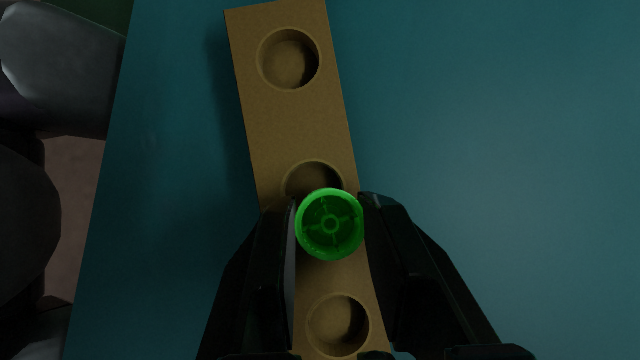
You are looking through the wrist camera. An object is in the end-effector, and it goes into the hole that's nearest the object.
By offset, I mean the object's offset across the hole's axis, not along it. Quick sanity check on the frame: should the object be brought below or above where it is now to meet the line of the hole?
Above
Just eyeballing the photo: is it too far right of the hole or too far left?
It's too far right.
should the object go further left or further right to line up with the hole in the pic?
further left
